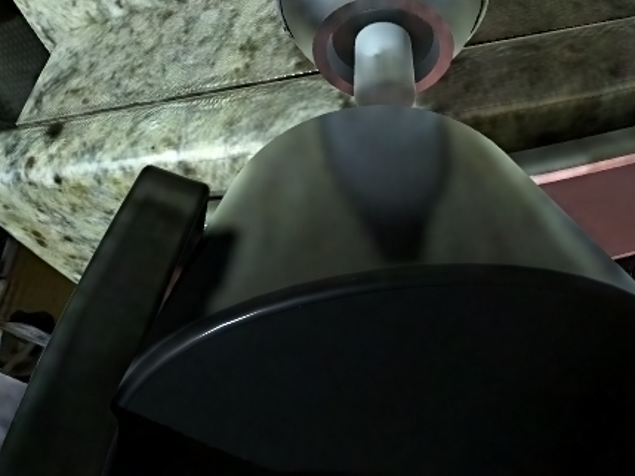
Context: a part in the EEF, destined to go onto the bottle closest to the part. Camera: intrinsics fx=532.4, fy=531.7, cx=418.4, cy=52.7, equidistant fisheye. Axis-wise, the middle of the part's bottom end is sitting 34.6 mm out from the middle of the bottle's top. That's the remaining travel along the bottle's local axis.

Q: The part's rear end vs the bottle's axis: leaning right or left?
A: right
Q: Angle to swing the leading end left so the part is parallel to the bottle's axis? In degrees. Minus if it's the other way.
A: -3
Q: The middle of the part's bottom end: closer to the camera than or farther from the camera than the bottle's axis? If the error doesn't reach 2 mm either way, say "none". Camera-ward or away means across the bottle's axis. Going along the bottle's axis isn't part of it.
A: none
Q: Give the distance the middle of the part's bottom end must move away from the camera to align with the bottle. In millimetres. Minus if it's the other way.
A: 0.3
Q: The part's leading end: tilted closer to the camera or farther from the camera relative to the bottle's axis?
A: farther
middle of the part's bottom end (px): [381, 269]
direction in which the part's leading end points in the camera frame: [-0.13, -0.10, 0.99]
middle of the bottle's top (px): [385, 102]
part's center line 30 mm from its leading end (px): [402, 402]
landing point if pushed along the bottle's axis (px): [375, 101]
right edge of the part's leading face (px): [543, 252]
